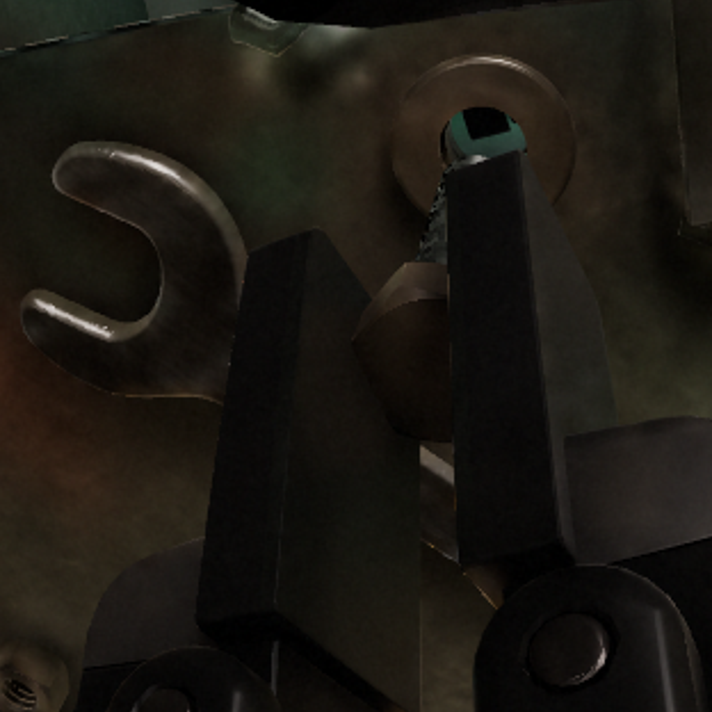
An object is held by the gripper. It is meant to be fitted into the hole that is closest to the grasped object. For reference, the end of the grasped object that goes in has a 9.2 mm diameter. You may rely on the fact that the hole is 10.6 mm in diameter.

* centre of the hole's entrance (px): (482, 149)
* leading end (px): (475, 187)
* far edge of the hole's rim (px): (471, 189)
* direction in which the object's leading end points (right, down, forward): [0.02, -0.39, 0.92]
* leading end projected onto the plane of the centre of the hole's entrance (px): (477, 179)
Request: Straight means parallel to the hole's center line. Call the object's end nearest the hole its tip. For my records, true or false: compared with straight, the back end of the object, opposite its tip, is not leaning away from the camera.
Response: False
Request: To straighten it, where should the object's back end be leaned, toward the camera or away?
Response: It should be leaned toward the camera.
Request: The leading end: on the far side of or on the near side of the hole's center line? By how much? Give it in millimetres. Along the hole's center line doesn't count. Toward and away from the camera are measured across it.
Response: far side, 4.1 mm
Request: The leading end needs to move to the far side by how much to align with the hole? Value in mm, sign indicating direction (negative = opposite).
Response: -4.1
